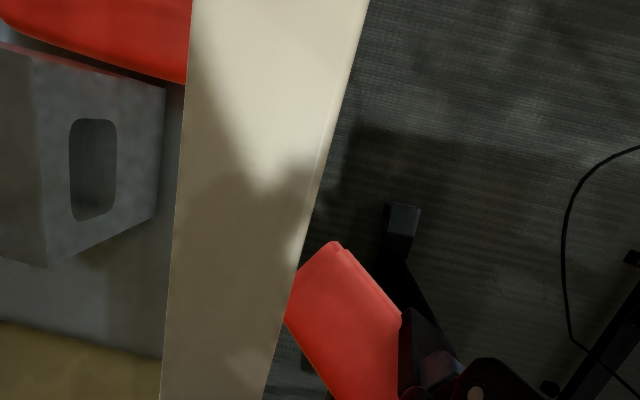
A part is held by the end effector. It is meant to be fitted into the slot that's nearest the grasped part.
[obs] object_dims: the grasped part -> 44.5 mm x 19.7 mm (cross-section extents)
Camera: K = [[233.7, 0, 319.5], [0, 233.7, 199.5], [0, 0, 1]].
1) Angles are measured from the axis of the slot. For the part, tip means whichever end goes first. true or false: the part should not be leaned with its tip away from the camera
true
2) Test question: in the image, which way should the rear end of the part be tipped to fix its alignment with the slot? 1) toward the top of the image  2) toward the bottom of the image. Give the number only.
1
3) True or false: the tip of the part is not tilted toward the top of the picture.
False
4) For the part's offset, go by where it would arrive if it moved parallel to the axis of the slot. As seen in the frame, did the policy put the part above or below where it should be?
Below
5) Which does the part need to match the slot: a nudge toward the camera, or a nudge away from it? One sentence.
It needs a nudge toward the camera.
